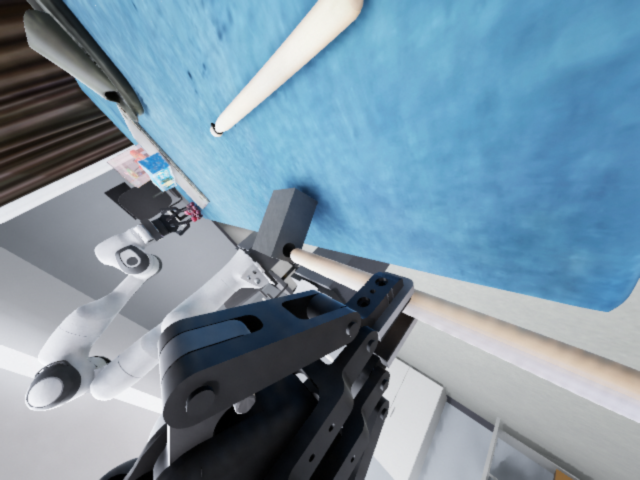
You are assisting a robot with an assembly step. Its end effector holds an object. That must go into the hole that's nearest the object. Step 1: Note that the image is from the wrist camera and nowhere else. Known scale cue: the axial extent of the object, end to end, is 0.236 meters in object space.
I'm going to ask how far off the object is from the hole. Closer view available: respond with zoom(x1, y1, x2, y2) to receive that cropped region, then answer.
zoom(250, 190, 350, 290)
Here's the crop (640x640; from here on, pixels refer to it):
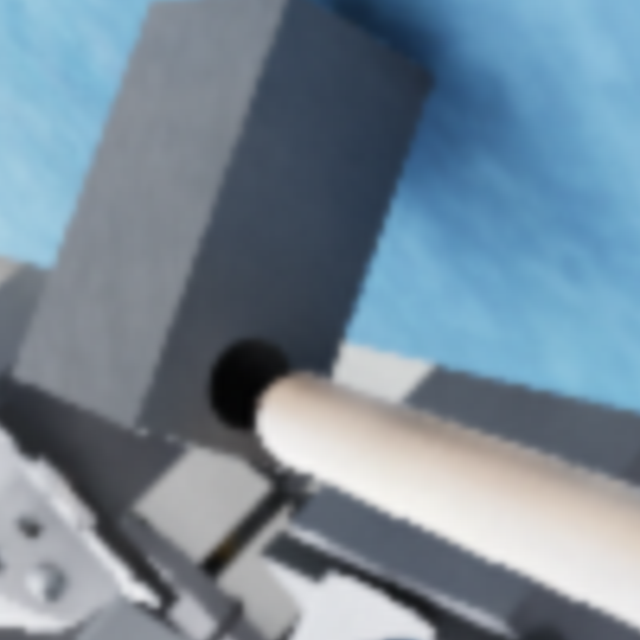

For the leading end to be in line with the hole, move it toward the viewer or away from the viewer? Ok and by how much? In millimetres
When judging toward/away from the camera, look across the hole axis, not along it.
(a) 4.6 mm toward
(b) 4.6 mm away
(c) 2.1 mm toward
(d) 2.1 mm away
a

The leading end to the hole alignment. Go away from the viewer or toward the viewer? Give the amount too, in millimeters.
4.6 mm toward

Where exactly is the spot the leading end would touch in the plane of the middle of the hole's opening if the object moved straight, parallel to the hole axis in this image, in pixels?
(268, 405)

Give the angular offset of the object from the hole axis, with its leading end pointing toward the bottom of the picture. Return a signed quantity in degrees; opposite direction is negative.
-2

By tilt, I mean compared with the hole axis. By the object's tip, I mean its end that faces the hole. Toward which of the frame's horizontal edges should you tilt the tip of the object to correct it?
Toward the bottom edge

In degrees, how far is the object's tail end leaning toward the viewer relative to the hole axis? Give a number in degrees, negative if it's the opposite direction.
0

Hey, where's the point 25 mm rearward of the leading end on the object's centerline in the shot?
(375, 448)

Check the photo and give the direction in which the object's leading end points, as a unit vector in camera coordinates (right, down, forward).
[-0.63, -0.16, 0.76]

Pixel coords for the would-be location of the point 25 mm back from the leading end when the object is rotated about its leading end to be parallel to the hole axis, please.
(377, 443)

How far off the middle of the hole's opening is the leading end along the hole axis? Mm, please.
5.2 mm

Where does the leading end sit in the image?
(285, 411)

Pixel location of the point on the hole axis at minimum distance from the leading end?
(268, 390)
